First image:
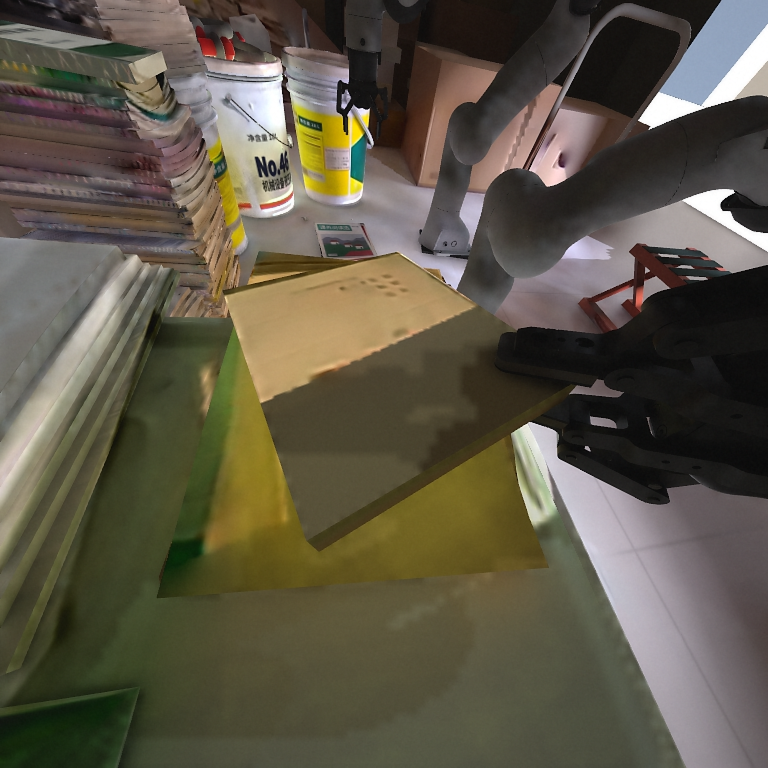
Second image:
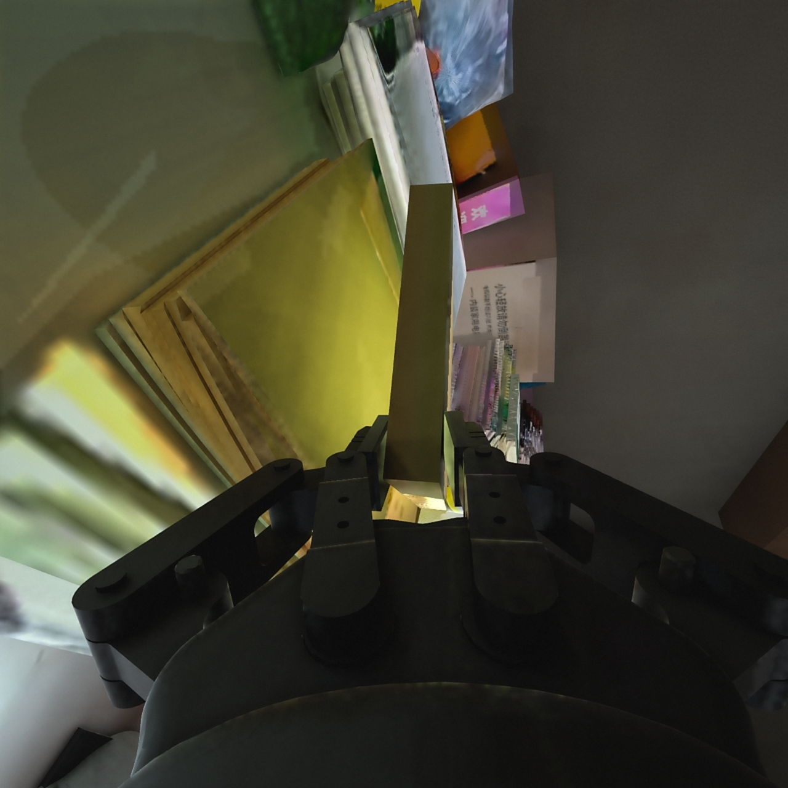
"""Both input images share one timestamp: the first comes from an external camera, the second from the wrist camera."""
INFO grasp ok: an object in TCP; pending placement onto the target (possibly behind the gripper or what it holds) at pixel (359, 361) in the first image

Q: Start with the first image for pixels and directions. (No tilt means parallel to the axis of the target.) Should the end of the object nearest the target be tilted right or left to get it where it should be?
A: left

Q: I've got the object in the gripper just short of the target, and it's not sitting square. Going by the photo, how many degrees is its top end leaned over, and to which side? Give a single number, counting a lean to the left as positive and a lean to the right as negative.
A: 7.7°

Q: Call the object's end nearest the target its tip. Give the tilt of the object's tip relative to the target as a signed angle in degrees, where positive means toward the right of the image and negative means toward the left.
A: +7.7°

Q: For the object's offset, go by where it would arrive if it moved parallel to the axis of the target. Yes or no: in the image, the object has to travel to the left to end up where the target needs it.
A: Yes

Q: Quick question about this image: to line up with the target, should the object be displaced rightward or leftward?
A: It should be displaced leftward.

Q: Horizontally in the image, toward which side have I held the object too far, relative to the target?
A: The right.

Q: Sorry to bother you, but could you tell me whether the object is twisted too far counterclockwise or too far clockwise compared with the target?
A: Counterclockwise

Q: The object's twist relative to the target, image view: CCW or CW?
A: CCW

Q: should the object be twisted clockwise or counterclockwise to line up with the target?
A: clockwise

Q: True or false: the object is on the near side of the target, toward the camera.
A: True

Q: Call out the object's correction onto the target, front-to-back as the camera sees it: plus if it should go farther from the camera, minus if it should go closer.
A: +7.9 mm

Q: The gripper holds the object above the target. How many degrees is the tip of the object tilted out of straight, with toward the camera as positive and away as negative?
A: +8.4°
